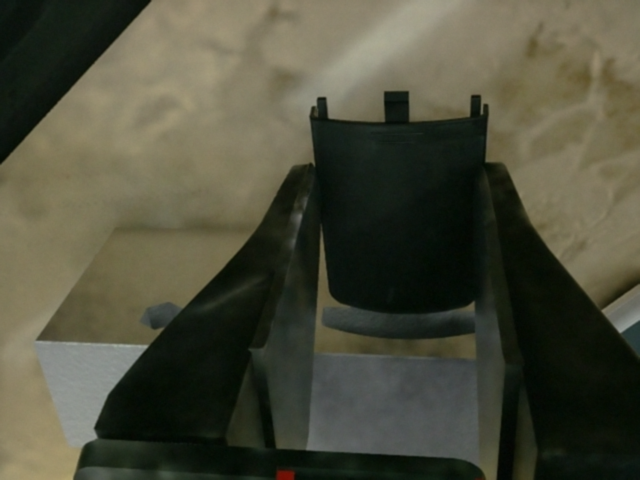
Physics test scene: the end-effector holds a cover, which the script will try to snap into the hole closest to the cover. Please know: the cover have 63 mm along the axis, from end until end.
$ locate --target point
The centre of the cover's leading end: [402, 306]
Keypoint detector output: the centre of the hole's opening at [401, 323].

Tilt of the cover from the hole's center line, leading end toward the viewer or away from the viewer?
away
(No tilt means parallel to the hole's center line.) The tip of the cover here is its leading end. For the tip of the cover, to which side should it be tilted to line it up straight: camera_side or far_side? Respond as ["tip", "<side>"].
["tip", "camera_side"]
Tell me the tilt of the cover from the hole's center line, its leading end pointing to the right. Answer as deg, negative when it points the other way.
1
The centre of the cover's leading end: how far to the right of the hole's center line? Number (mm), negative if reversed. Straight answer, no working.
0.4
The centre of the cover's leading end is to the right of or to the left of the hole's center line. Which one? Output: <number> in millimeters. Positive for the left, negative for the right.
-0.4
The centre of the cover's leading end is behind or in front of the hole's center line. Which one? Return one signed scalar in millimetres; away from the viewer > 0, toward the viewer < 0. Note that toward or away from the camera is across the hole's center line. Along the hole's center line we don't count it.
1.5
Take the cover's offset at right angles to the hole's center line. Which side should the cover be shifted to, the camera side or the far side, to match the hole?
The camera side, 1.5 mm.
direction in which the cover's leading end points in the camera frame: [0.09, 0.77, 0.63]
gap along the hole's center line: 4.6 mm
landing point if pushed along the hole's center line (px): [402, 320]
